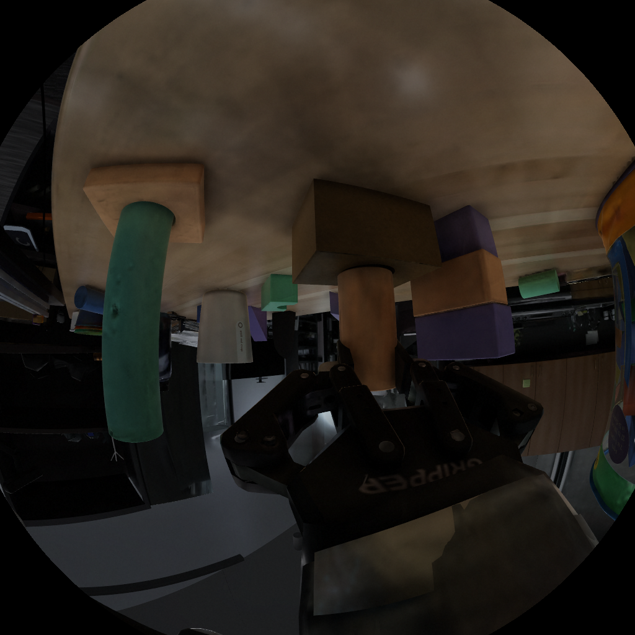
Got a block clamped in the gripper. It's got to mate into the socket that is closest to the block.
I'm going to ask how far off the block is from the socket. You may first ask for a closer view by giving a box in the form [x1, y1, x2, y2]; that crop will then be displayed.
[260, 250, 450, 440]
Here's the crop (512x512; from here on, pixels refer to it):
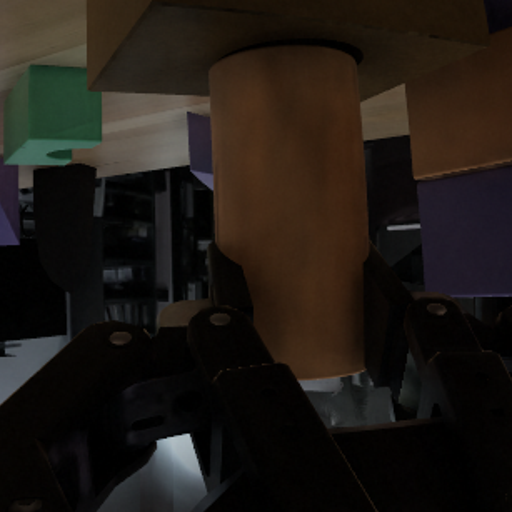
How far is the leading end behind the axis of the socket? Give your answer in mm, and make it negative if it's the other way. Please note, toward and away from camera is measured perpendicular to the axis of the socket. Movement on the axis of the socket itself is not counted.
-1.9
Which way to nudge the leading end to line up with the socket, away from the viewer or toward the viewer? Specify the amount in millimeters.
1.9 mm away
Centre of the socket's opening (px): (289, 63)
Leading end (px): (282, 68)
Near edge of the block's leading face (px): (279, 44)
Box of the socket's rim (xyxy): [214, 38, 363, 84]
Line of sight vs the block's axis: 73°
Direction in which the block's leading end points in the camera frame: [-0.02, -0.99, 0.13]
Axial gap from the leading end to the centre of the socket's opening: 1.6 mm
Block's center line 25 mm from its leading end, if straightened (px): (289, 164)
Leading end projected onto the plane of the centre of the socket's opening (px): (282, 62)
